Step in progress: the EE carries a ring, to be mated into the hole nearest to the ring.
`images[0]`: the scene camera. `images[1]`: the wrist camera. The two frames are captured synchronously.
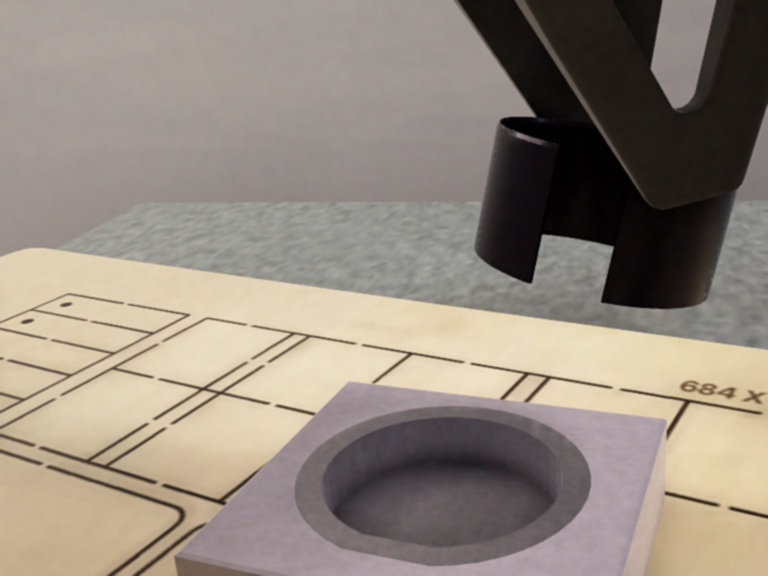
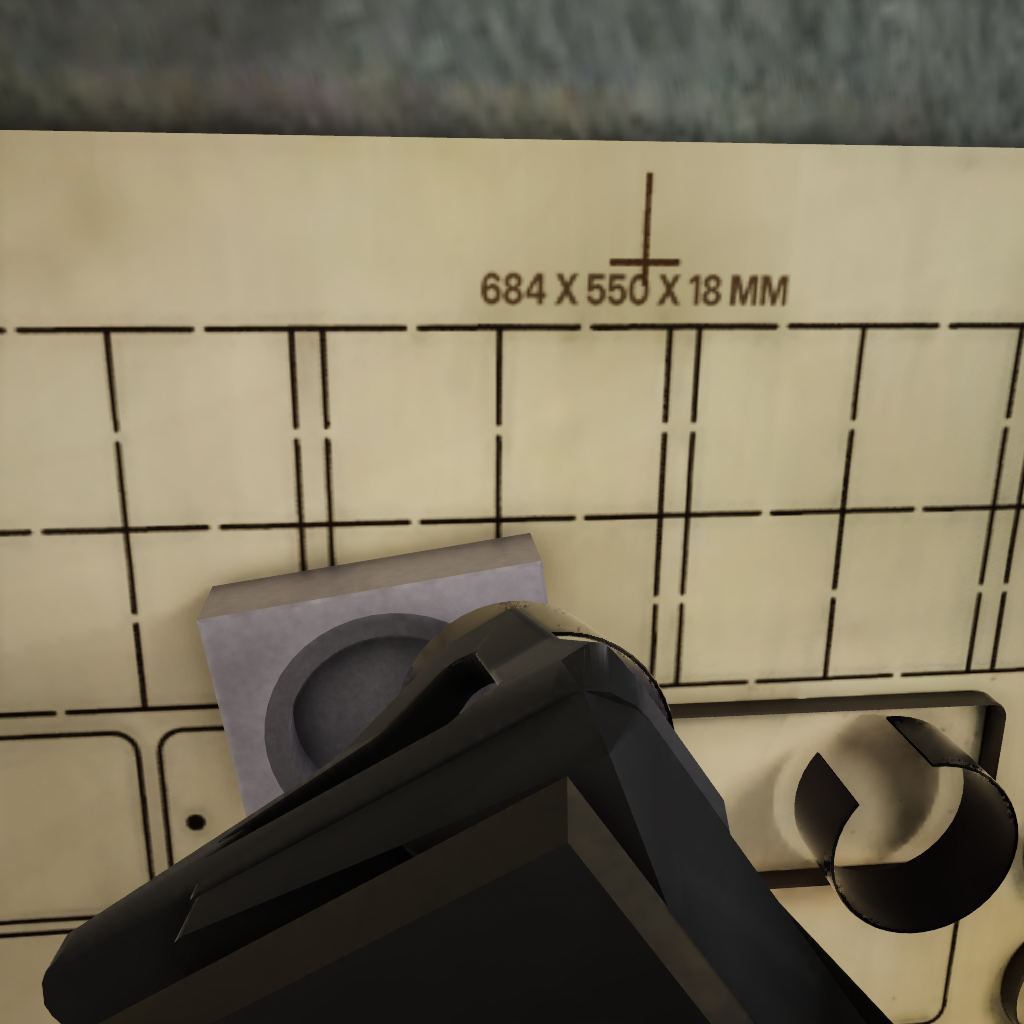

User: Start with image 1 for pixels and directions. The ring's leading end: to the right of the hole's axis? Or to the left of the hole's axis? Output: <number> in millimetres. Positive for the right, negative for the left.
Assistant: 29.2
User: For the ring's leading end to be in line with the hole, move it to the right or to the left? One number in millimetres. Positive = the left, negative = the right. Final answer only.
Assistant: 29.2
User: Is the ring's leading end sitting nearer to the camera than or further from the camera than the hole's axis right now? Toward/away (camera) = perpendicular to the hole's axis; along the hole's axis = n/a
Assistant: further
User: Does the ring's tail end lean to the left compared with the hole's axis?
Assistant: no
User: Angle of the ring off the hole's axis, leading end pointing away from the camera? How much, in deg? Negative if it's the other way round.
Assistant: -3
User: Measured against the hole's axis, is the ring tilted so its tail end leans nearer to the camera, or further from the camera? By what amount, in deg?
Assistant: 3 degrees further
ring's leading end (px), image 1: (589, 266)
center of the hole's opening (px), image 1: (440, 474)
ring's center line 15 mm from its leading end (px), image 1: (607, 188)
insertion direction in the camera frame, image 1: [0.08, 0.94, 0.34]
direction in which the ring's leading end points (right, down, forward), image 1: [-0.15, 0.94, 0.31]
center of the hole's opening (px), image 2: (394, 732)
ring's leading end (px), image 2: (512, 716)
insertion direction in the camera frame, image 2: [-0.11, -0.28, 0.95]
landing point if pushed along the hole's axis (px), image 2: (492, 635)
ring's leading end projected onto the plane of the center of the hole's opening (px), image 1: (589, 444)
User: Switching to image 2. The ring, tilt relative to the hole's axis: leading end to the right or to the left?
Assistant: left
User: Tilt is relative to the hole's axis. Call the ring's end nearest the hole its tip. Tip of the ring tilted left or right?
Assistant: Left
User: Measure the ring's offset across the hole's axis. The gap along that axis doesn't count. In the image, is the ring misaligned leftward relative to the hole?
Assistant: No
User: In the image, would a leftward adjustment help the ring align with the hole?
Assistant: Yes
